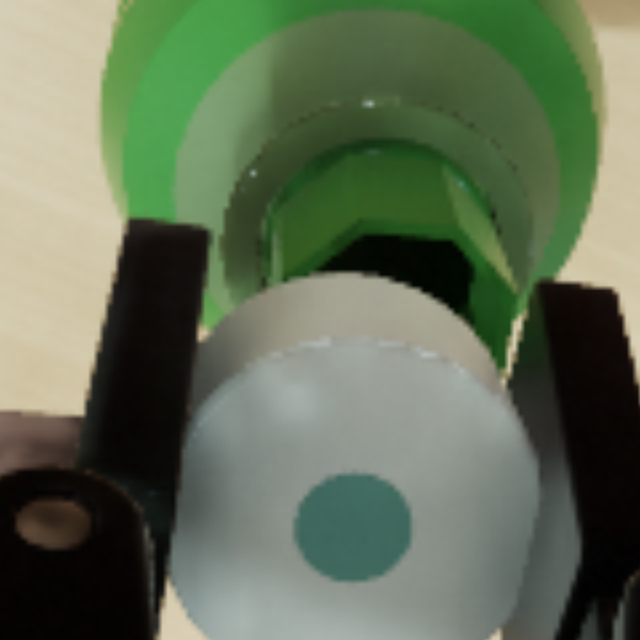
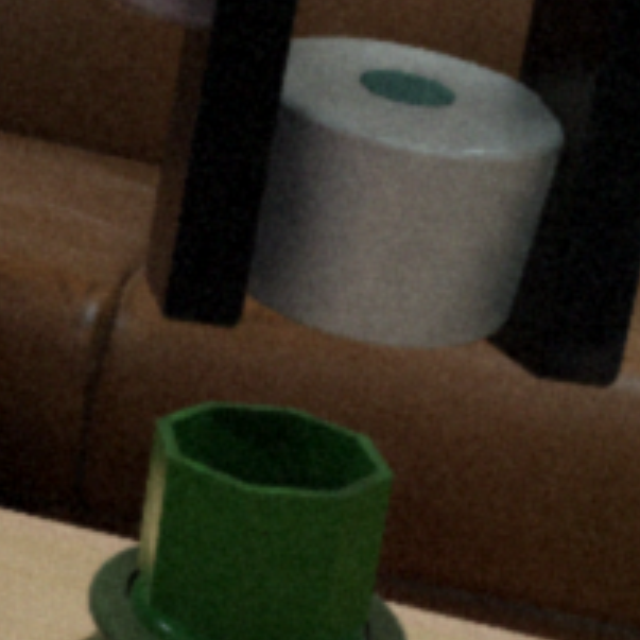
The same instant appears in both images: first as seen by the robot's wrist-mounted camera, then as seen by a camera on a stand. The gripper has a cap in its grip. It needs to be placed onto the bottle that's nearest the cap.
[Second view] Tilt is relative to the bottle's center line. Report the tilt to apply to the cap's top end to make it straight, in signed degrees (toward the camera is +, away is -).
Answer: -10.0°

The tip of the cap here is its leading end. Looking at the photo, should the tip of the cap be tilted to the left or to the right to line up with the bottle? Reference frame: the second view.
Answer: To the right.

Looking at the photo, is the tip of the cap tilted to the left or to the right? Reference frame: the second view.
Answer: To the left.

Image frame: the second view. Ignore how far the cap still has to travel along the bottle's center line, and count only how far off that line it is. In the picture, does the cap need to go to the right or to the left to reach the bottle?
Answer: It needs to go to the left.

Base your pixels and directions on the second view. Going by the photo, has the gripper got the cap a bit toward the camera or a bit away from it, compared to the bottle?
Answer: A bit away from the camera, 3 mm.

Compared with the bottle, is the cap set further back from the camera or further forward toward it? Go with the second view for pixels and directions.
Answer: Further back
